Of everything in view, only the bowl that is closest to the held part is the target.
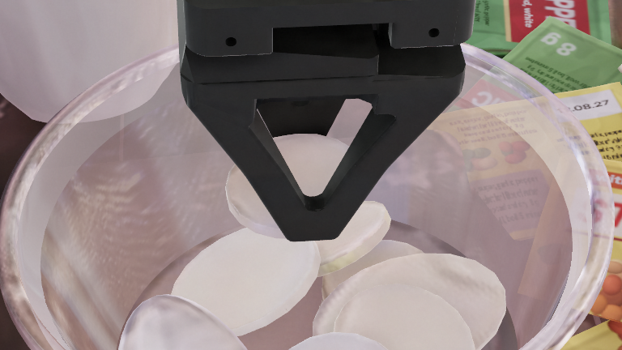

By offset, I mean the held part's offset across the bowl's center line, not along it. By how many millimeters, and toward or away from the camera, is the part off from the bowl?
0.8 mm toward the camera.

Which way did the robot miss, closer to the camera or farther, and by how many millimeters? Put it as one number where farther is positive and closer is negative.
-0.8 mm

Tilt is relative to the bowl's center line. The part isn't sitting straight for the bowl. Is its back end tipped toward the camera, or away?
Toward

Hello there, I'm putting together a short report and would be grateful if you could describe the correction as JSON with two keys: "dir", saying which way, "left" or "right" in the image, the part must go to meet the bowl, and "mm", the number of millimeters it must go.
{"dir": "right", "mm": 1.4}

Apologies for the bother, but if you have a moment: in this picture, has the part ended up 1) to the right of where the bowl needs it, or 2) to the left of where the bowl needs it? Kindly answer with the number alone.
2
